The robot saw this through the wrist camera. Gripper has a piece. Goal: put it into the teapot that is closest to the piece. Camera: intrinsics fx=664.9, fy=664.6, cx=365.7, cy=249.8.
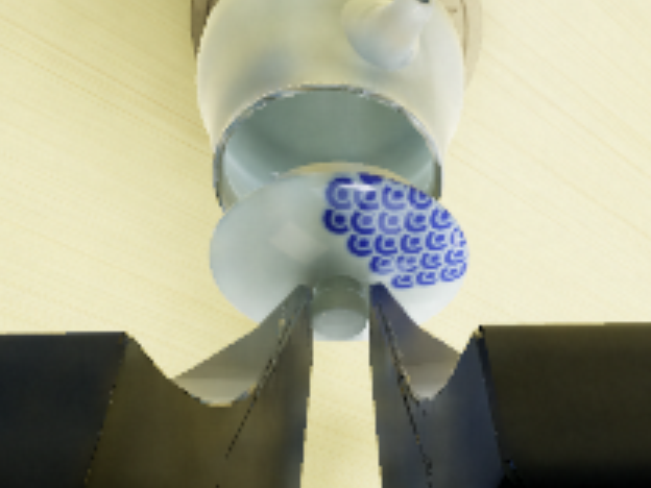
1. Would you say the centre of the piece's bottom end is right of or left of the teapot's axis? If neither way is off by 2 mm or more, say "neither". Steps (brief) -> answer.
Leading end at (339, 235), teapot at (328, 186)
Gap along the axis ≈ 15.4 mm
Pushed straight in, it lands at (340, 197)
Its miss has a component of 11.7 px right
Scale that way ≈ 3.69 px/mm
Offset = 11.7 / 3.69 = 3.2 mm
Answer: Right
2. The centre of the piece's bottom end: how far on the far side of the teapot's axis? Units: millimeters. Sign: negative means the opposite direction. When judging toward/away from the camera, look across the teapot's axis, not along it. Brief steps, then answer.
Leading end at (339, 235), teapot at (328, 186)
Gap along the axis ≈ 15.4 mm
Pushed straight in, it lands at (340, 197)
Its miss has a component of 9.8 px away from the camera
Scale that way ≈ 2.87 px/mm
Offset = 9.8 / 2.87 = 3.4 mm
Answer: 3.4
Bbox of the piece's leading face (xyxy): [239, 159, 440, 296]
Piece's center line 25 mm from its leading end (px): (338, 314)
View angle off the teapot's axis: 39°
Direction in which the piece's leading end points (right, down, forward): [-0.01, -0.75, 0.66]
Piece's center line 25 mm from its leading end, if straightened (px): (339, 309)
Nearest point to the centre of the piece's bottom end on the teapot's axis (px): (327, 225)
